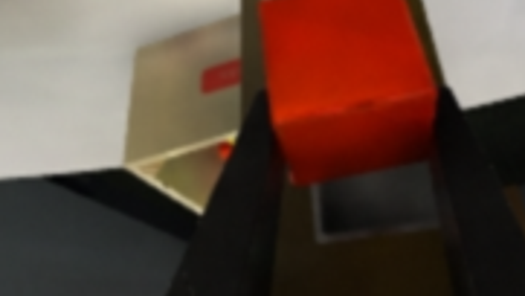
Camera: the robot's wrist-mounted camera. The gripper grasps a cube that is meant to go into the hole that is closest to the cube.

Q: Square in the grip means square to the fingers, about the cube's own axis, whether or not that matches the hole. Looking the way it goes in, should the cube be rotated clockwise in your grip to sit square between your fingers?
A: Yes

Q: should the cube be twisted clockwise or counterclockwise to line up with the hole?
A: clockwise

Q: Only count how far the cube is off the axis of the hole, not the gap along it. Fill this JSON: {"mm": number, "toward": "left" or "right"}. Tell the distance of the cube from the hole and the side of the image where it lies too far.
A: {"mm": 5.2, "toward": "left"}

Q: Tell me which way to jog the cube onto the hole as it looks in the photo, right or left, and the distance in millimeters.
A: Right, 5.2 millimeters

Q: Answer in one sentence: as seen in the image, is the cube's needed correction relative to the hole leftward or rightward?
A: Its needed correction is rightward.
